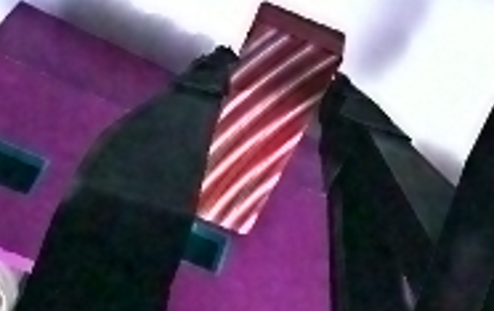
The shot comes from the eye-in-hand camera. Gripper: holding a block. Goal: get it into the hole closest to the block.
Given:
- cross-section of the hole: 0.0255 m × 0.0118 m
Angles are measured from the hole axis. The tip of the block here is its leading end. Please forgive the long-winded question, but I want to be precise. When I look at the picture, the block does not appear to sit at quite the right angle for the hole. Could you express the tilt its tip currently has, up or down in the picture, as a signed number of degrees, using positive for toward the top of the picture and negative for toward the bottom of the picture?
-23°
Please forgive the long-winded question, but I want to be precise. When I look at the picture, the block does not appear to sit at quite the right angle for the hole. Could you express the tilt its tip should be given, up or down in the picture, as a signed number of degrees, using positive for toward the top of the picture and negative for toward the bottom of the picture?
+23°
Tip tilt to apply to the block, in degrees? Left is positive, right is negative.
-2°
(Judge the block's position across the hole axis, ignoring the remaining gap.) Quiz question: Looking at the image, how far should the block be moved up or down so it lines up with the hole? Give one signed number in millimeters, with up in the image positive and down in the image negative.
-6.7 mm
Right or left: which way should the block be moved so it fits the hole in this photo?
left
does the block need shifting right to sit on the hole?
no
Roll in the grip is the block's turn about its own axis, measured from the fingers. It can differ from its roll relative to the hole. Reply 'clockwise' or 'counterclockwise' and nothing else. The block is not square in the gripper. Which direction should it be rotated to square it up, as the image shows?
counterclockwise
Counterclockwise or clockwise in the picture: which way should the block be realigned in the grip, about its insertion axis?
counterclockwise
